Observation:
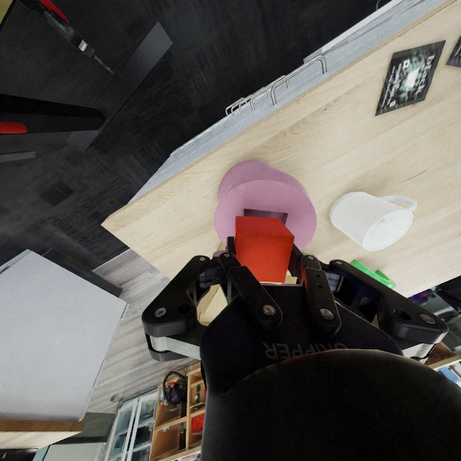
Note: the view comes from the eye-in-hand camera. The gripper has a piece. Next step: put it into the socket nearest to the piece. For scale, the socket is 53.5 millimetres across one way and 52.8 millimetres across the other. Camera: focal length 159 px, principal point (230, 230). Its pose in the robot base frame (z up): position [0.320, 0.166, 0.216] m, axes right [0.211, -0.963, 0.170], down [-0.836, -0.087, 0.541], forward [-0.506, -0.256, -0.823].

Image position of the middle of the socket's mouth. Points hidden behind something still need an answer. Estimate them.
(261, 228)

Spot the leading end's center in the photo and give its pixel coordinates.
(254, 236)

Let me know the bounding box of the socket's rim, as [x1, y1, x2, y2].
[240, 208, 288, 246]

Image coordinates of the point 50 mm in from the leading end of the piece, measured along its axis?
(260, 258)

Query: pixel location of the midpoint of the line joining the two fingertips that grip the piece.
(257, 244)

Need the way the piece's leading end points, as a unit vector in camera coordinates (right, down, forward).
[0.03, -0.37, 0.93]

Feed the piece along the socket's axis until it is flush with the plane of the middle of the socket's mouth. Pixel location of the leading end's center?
(255, 229)

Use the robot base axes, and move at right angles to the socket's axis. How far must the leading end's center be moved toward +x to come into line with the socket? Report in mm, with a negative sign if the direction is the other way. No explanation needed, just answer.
+4

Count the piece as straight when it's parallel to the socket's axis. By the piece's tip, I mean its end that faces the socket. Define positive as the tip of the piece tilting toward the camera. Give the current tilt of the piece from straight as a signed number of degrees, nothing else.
-17.2

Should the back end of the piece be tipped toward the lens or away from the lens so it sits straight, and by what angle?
Away from the lens, 17.2°

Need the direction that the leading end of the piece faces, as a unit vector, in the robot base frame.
[-0.15, -0.24, -0.96]

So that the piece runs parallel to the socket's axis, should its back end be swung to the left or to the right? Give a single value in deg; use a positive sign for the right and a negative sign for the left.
-9.5

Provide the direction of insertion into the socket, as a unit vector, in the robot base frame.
[0.17, -0.33, -0.93]

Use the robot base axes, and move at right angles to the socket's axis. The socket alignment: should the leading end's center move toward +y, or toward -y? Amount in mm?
-y, 6 mm

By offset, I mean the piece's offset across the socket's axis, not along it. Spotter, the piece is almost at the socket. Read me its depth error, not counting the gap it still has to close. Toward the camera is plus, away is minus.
-2 mm

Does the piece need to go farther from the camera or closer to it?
Closer to the camera, by 2 mm.
